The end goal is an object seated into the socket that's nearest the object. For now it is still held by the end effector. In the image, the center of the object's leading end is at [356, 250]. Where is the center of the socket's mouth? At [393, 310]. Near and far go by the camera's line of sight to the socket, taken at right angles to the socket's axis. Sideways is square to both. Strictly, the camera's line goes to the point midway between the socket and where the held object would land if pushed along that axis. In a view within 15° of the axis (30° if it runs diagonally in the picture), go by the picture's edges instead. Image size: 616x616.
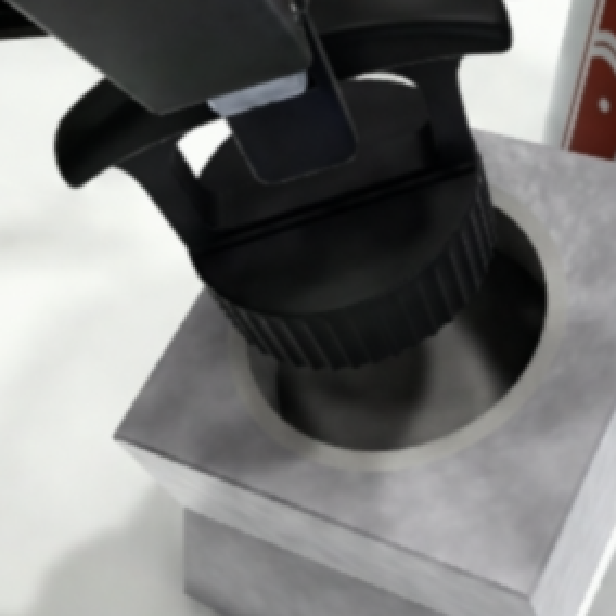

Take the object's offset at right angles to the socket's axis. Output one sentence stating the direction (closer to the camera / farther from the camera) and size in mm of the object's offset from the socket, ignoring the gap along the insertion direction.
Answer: The object is 17 mm farther from the camera.
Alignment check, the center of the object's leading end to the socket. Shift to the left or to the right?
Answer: Right
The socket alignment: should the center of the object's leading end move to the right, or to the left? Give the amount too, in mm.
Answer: 2 mm right
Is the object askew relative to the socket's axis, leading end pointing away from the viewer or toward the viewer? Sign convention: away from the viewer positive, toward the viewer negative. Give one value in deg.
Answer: -4
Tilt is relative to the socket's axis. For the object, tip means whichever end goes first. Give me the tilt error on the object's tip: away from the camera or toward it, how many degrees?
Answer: Toward the camera, 4°
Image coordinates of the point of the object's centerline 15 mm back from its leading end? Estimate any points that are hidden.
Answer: [337, 210]
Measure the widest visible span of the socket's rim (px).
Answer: 309
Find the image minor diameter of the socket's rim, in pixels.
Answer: 254
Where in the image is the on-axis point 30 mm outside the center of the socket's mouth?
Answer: [358, 237]
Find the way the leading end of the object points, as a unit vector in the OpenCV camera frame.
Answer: [0.23, 0.52, 0.82]
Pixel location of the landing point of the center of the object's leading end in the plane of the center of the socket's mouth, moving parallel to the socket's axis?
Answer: [360, 260]
